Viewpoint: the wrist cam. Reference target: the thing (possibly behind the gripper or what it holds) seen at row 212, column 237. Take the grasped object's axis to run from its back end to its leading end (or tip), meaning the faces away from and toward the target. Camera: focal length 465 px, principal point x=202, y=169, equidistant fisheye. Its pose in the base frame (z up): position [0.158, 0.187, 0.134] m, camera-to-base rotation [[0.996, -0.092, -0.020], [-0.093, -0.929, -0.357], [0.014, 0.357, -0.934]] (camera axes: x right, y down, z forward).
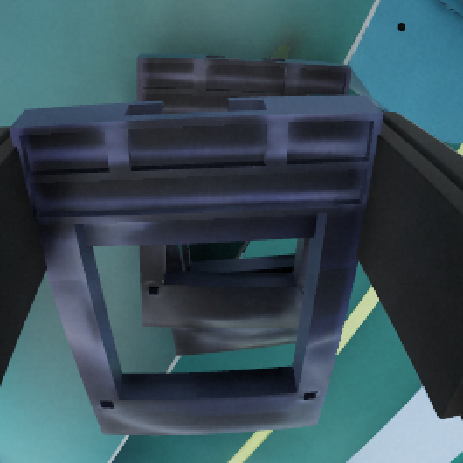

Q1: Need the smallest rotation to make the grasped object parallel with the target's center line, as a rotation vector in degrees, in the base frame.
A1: [-7, 0, 0]

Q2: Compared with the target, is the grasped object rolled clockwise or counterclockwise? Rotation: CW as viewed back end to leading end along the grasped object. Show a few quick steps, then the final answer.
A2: Across its leading end, its midline runs from x=71, y=300 to x=336, y=289
Matched to the target, that would run from x=69, y=293 to x=334, y=296
So it's rolled about 4° counterclockwise
So: counterclockwise

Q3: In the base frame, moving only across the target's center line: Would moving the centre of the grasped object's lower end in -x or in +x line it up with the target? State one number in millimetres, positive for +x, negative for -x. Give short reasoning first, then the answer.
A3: Move right ≈ 9.3 mm, along [1.00, 0.02, 0.00]
Move away from the camera ≈ 1.3 mm, along [0.02, -1.00, 0.00]
x: 9.3 × 1.0 + 1.3 × 0.02 = 9.3 mm
So: 9.3

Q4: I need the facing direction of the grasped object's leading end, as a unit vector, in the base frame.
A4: [0.00, 0.13, -0.99]

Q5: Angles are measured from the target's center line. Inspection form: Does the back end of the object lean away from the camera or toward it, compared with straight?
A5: The back end leans 7° away from the camera.

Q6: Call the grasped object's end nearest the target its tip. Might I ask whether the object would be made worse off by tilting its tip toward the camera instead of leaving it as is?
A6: Yes

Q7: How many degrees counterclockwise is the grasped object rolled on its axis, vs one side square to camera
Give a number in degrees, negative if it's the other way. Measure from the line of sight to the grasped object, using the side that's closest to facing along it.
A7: 0
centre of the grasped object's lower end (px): x=203, y=298
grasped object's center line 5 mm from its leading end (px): x=204, y=316
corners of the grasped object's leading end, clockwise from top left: x=26, y=108, x=365, y=94, x=311, y=400, x=106, y=409
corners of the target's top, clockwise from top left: x=135, y=55, x=353, y=66, x=311, y=328, x=141, y=327
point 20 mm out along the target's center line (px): x=244, y=252
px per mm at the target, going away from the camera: 3.4
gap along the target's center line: 37.6 mm
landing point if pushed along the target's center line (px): x=201, y=212
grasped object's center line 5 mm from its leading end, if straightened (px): x=204, y=314
